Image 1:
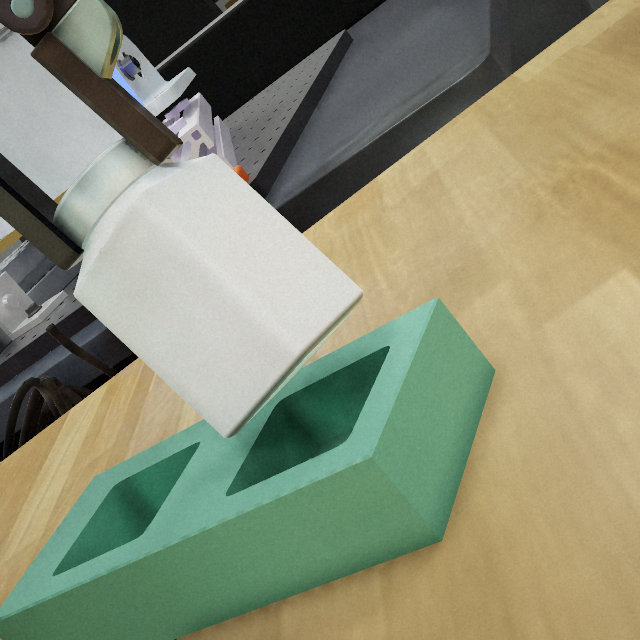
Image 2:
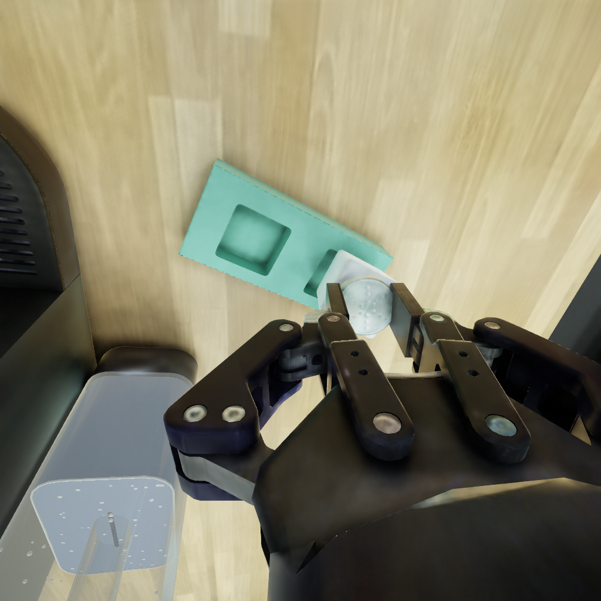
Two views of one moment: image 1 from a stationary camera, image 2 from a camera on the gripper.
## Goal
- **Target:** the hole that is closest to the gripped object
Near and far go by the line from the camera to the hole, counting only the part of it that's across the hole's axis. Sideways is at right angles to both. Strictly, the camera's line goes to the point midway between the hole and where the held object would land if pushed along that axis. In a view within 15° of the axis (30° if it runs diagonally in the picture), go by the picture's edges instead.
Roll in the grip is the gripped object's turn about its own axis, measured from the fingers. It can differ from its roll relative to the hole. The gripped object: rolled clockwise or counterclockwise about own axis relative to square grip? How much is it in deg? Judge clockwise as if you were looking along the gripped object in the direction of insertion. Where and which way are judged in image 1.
clockwise, 28.2 deg
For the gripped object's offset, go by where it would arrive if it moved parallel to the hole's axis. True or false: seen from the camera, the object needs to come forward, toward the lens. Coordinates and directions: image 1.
True
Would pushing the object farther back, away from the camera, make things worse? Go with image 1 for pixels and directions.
Yes
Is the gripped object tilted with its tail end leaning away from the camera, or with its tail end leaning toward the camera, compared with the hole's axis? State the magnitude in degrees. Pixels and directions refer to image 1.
away, 18.4 deg
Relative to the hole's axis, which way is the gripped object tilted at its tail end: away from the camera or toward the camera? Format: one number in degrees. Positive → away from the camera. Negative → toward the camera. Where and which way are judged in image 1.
18.4
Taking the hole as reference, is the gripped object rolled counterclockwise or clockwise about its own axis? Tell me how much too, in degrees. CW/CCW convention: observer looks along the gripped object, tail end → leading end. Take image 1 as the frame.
counterclockwise, 0.7 deg
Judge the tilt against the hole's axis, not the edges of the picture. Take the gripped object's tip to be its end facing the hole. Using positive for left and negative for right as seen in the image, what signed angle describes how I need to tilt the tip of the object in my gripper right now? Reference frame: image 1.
6.6°
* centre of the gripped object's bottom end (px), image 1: (299, 367)
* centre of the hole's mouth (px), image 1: (308, 419)
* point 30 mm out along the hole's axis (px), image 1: (227, 324)
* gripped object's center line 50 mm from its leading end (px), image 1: (145, 223)
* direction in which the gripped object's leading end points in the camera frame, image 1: [0.73, 0.68, -0.04]
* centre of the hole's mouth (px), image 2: (337, 280)
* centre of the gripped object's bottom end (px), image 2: (349, 282)
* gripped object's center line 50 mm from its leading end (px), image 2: (361, 300)
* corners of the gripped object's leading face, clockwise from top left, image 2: (339, 247), (384, 271), (358, 314), (315, 292)
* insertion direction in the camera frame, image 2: [-0.15, -0.52, 0.84]
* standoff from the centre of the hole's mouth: 10.4 mm
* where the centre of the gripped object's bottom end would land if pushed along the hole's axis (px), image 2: (345, 275)
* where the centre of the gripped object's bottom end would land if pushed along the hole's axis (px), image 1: (326, 399)
